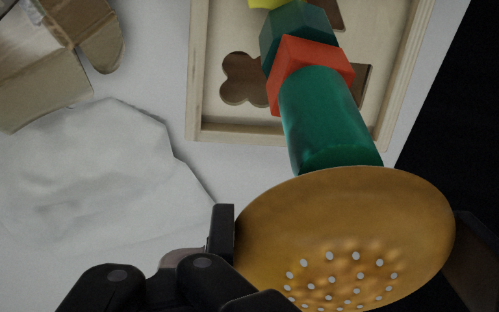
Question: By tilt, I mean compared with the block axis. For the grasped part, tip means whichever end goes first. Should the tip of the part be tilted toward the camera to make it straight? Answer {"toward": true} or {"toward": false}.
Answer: {"toward": false}

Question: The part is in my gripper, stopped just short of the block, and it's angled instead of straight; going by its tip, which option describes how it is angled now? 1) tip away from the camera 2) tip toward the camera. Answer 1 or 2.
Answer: 2

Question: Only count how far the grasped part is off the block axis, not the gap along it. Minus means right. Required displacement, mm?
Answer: -6.5 mm

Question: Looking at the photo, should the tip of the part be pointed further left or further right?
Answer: It should be pointed further left.

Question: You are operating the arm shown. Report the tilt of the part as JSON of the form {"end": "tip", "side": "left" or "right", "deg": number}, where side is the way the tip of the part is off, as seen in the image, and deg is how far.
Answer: {"end": "tip", "side": "right", "deg": 4}

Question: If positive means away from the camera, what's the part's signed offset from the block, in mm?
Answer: +9.2 mm

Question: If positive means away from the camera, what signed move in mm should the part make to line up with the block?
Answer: -9.2 mm

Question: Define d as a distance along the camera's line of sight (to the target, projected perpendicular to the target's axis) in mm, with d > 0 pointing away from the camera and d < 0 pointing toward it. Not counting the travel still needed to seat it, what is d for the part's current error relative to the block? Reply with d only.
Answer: 9.2
